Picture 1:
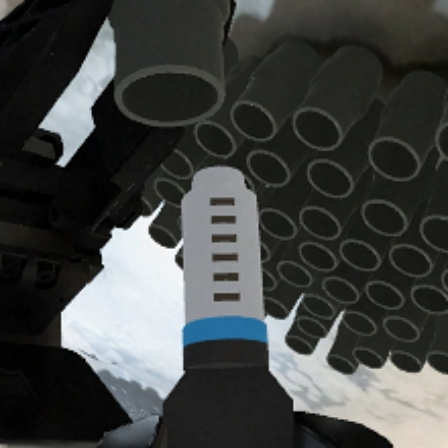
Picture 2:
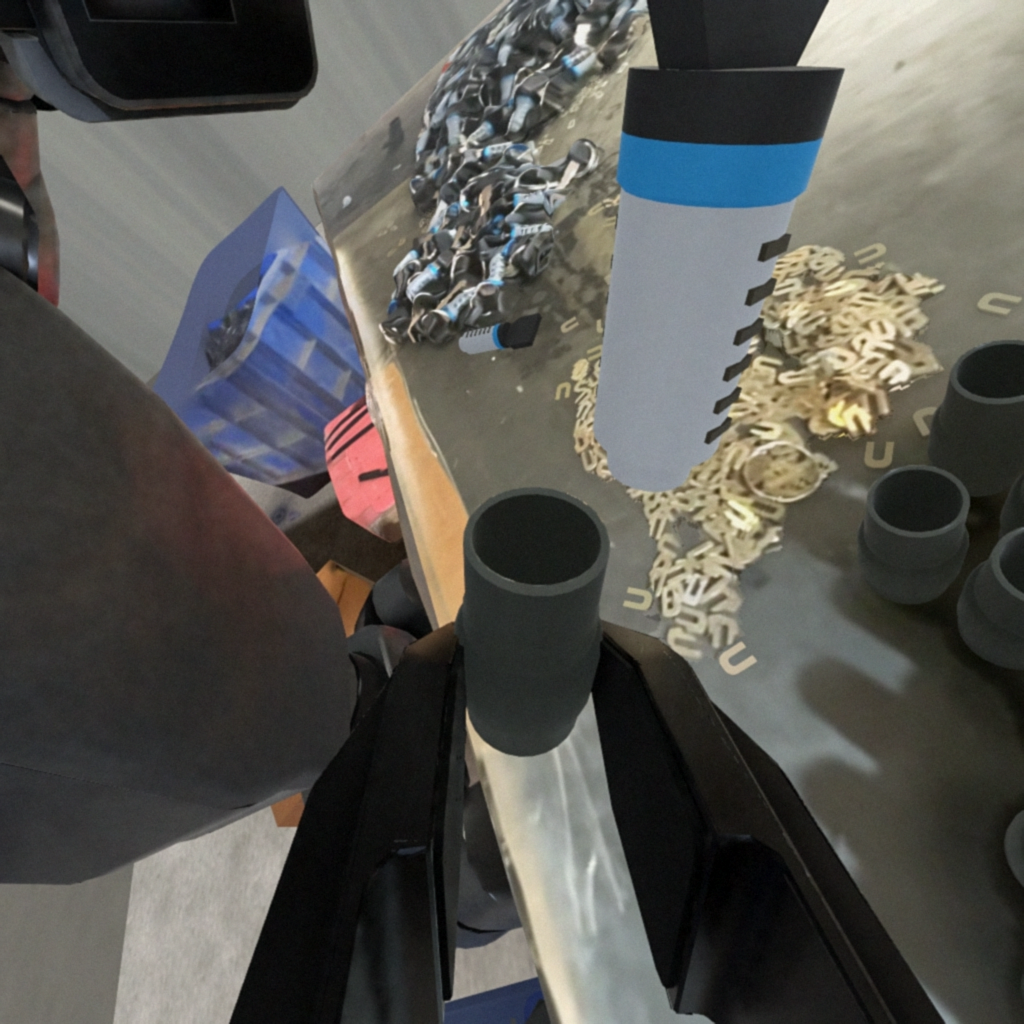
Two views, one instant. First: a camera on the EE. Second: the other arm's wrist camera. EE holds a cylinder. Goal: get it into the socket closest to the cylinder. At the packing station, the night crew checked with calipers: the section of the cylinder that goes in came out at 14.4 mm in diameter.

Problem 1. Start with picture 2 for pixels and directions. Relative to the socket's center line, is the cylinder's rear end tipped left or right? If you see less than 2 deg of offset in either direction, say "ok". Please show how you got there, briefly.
Leading end at (647,466)
30 mm back along its center line: (706,188)
If it were straight, that would be at (714,189)
The difference has a component of 7.7 px left
At about 11.94 px/mm, that's 7.7 / 11.94 = 0.6 mm
Its rear end leans asin(0.6 / 30) = 1° that way, so its leading end points right
=> ok

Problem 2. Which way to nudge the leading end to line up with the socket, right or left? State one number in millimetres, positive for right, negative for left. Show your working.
Leading end at (647,466), socket at (537,533)
Gap along the axis ≈ 12.4 mm
Pushed straight in, it lands at (630,536)
Its miss has a component of 92.9 px right
Scale that way ≈ 7.13 px/mm
Offset = 92.9 / 7.13 = 13.0 mm
=> -13.0

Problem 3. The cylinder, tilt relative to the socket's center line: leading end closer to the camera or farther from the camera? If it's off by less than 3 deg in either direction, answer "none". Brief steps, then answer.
If it were straight, the cylinder would be seen about 54° from end-on
It's seen about 55° from end-on
Its rear end leans 55 - 54 = 1° farther from the camera, so its leading end points closer to the camera
=> none
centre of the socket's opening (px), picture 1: (169,100)
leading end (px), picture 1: (218,178)
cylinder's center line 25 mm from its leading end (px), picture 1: (223,299)
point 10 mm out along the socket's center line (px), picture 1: (170,144)
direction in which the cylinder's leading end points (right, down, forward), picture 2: [0.00, 0.75, 0.67]
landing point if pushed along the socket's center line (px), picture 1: (215,125)

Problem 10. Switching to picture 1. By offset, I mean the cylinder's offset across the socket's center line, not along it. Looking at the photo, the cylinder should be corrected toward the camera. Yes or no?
Yes

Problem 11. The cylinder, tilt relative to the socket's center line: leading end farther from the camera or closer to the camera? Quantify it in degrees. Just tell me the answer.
1 deg farther

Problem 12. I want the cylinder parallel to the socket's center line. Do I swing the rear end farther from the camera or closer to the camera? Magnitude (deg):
1 deg farther
